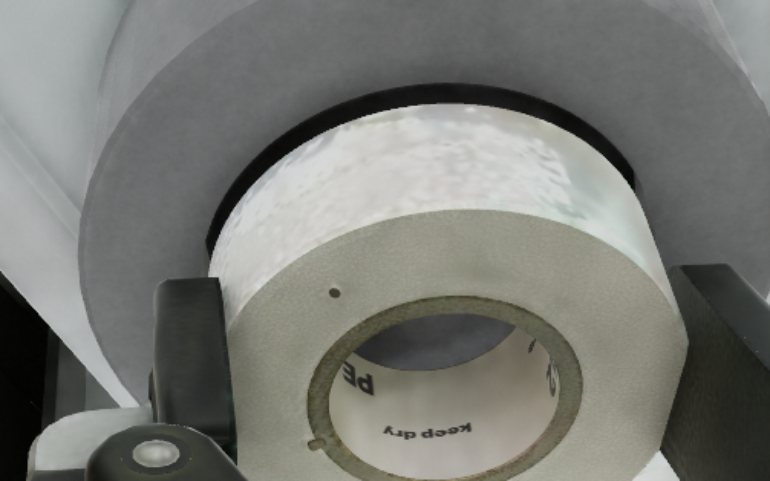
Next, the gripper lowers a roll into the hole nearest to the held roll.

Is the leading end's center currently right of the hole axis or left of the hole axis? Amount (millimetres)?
0.0 mm
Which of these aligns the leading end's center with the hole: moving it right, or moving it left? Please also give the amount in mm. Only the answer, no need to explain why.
0.0 mm
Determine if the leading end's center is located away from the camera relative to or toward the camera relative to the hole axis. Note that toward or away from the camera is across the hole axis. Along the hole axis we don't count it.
Toward
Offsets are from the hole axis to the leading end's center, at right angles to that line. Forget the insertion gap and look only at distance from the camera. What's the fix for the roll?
Move it away from the camera.
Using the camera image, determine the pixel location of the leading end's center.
(426, 292)
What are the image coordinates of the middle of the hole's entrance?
(424, 277)
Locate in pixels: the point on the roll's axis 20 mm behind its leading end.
(443, 402)
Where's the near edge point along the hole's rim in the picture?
(396, 87)
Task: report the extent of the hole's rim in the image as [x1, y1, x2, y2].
[201, 82, 653, 434]
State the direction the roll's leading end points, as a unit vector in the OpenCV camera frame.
[0.03, -0.67, 0.75]
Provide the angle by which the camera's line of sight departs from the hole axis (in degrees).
40 deg
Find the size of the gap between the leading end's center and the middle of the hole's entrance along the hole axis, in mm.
8.2 mm
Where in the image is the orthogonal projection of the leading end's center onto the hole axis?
(430, 318)
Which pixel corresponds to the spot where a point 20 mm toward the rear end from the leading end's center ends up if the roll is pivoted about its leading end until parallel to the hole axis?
(443, 404)
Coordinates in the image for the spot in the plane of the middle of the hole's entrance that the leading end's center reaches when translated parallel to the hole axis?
(420, 251)
